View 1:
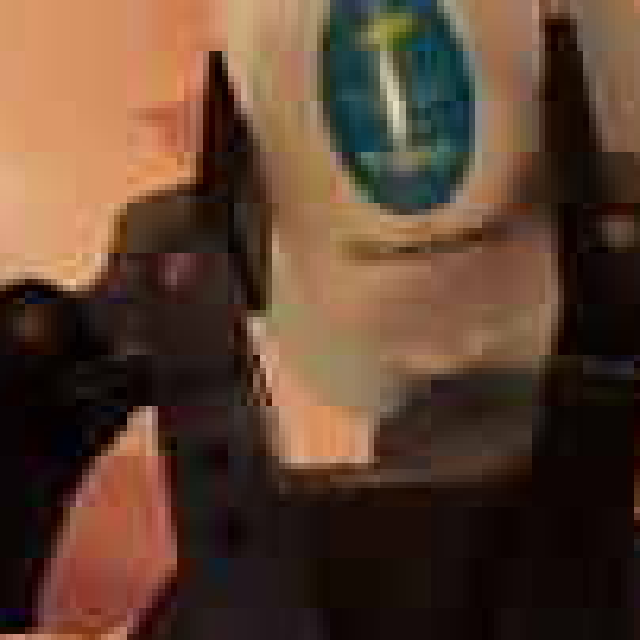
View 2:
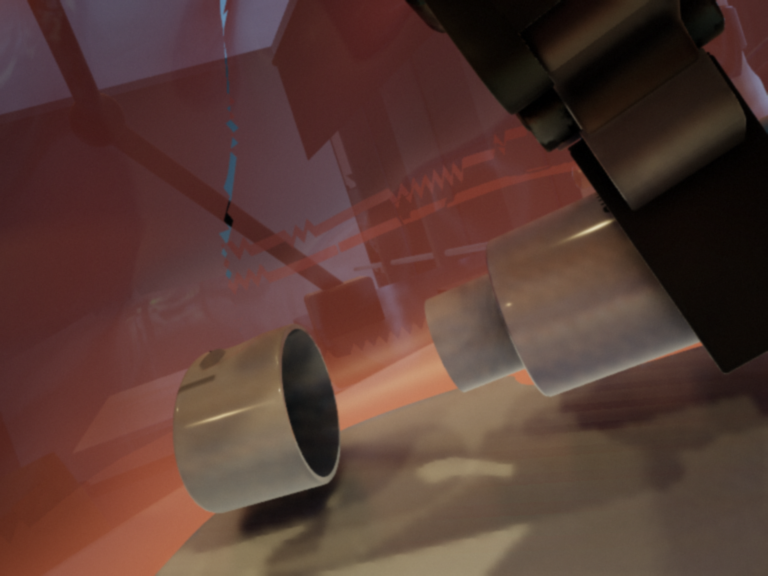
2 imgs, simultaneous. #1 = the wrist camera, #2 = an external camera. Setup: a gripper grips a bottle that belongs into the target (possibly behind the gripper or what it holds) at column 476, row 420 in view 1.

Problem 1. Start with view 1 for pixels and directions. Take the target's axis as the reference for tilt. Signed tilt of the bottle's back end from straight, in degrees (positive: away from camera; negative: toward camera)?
-8.6°
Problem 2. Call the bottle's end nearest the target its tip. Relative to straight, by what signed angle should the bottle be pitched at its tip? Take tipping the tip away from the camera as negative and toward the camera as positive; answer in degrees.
+8.6°
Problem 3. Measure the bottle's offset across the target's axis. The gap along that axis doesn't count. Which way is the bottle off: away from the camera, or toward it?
toward
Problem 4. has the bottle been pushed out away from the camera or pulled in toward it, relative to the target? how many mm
pulled in toward the camera, 1.9 mm
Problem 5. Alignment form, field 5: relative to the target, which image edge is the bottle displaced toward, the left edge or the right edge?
Left edge
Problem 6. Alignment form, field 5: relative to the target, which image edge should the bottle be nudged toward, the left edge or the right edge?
Right edge
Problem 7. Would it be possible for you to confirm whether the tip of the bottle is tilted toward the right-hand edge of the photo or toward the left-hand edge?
It is tilted toward the left-hand edge.
